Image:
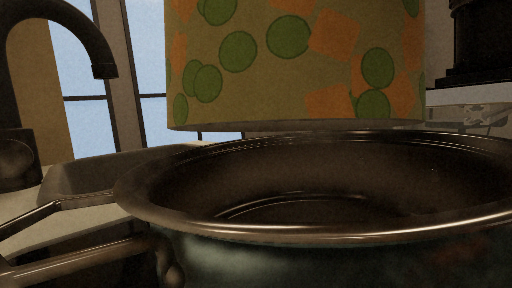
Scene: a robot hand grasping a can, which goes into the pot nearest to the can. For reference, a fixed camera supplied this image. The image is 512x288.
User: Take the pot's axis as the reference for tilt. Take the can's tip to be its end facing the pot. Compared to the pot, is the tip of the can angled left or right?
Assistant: Left.
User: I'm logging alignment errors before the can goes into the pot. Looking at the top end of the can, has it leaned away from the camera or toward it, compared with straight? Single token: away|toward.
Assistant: away
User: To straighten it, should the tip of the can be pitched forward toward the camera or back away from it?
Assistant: The tip should be pitched back away from the camera.
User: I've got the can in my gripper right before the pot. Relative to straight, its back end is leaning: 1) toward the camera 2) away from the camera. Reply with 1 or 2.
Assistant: 2
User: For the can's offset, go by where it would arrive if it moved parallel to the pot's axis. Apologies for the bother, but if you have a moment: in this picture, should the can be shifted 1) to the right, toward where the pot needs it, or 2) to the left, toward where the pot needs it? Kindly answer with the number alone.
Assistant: 1
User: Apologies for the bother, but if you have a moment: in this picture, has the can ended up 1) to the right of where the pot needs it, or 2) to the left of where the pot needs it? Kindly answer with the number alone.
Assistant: 2
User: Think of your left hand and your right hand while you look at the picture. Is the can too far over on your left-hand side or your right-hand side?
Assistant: It's too far over on the left-hand side.
